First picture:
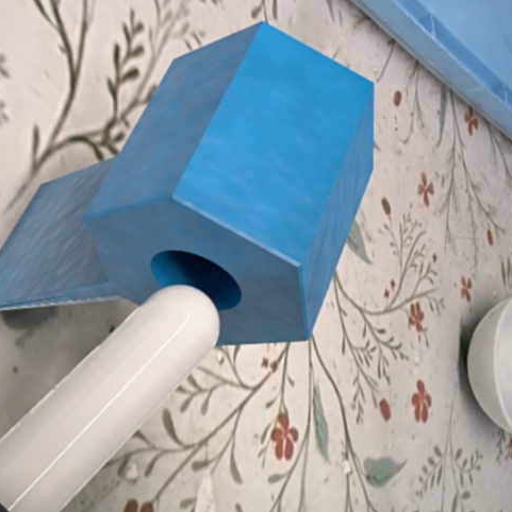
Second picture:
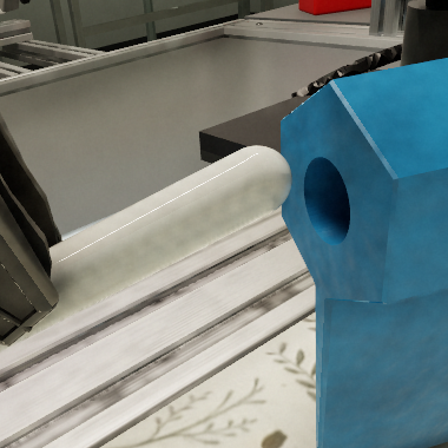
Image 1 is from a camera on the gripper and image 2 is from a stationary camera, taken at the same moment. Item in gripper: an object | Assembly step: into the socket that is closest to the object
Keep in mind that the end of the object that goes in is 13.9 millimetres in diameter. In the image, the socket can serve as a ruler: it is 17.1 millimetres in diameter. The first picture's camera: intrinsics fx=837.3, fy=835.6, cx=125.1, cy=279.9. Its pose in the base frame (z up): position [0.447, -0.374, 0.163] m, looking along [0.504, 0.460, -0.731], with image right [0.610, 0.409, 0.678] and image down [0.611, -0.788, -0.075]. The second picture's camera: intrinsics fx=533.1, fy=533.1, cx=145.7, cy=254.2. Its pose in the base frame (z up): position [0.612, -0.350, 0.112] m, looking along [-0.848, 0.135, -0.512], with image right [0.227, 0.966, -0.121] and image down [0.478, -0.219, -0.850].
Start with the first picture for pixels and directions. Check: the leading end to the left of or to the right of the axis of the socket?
right

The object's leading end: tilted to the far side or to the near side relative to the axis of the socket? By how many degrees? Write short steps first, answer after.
If it were straight, the object would be seen about 61° from end-on
It's seen about 74° from end-on
Its back end leans 74 - 61 = 13° to the far side, so its leading end points to the near side
=> near side, 13°

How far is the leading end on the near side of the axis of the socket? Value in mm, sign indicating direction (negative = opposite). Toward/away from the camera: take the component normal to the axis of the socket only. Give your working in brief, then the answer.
The first picture: leading end at [206, 297], socket at [195, 281]
The second picture: leading end at [288, 164], socket at [325, 201]
Let g be the gap along the axis, d the offset away from the first picture's camera, and s the offset to the right in the first picture
s ≈ 2.9 mm
In the first picture it looks 1.6 mm out along the axis: 0.87 g + 0.49 d - 0.01 s = 1.6
In the second picture it looks -8.3 mm across the axis (down is positive): 0.98 d - 0.18 s = -8.3
Solving: g = 6.3 mm, d = -7.9 mm
=> 7.9

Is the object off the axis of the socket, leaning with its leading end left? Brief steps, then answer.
Leading end at [206, 297]
30 mm back along its center line: [75, 429]
If it were straight, that would be at [132, 460]
The difference has a component of 65.8 px left
At about 6.64 px/mm, that's 65.8 / 6.64 = 9.9 mm
Its back end leans asin(9.9 / 30) = 19° that way, so its leading end points right
=> no
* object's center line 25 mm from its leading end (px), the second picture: [169, 225]
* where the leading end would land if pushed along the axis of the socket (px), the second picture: [319, 157]
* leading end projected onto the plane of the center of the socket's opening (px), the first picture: [220, 267]
